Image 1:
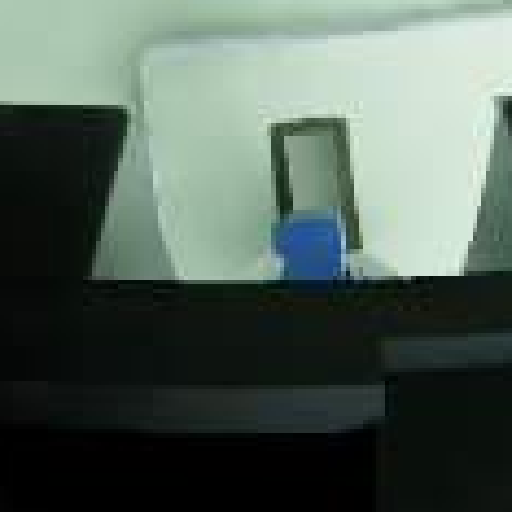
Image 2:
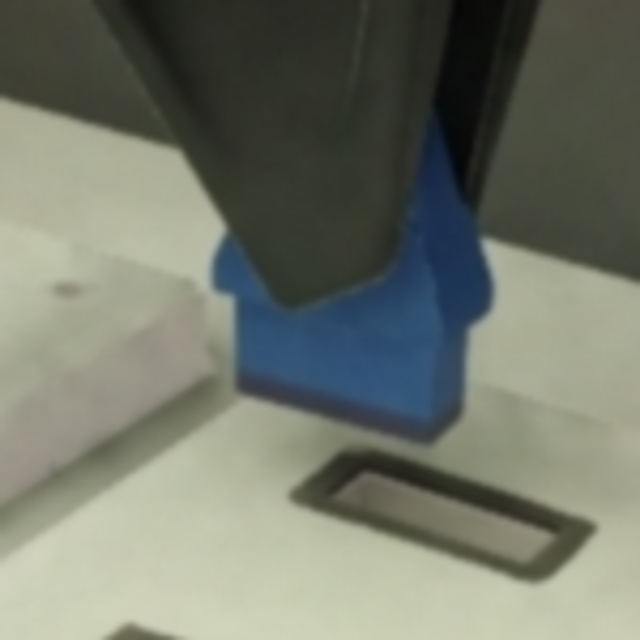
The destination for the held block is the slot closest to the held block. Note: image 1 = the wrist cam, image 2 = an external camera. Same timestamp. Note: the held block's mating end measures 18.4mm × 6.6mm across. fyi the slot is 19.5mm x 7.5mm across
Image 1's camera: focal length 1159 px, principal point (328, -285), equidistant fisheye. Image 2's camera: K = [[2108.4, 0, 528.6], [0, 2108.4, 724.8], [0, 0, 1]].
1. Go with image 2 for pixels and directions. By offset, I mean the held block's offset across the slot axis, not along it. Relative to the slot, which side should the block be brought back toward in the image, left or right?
Right
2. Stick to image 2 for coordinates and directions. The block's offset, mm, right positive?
-8.7 mm
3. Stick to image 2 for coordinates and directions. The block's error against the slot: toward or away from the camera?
Away
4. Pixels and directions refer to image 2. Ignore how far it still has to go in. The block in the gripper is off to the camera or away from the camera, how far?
Away from the camera, 5.5 mm.
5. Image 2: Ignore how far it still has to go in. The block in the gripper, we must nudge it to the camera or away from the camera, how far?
To the camera, 5.5 mm.
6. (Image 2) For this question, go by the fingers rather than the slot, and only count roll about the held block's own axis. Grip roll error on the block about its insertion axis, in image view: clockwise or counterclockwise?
counterclockwise
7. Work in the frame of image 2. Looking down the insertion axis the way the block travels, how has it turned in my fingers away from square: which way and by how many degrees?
Counterclockwise, 7 degrees
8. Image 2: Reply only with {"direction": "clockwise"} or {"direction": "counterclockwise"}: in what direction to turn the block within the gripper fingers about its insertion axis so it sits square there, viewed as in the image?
{"direction": "clockwise"}
